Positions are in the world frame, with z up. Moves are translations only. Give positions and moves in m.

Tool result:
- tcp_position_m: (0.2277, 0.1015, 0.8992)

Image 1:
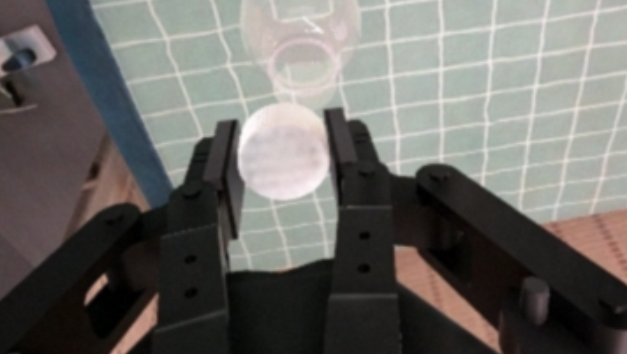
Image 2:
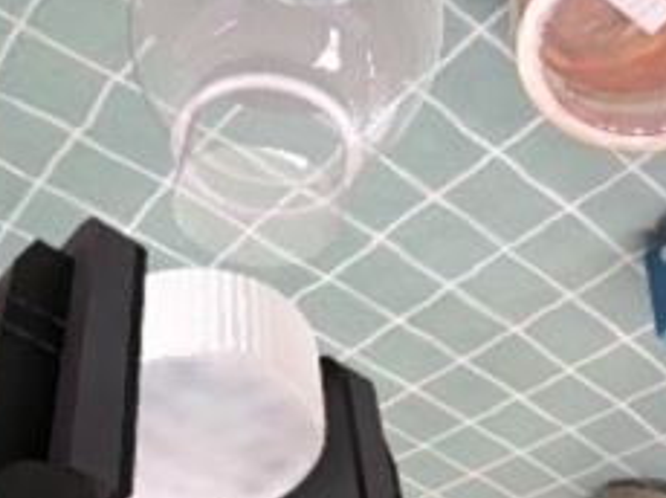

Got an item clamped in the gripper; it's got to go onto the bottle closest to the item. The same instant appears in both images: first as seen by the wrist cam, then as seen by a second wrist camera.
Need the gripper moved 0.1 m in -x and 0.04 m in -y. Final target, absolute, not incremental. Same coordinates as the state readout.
(0.1277, 0.0615, 0.8992)
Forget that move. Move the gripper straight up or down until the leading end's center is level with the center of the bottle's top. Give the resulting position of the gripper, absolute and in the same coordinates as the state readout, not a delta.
(0.2277, 0.1015, 0.8645)
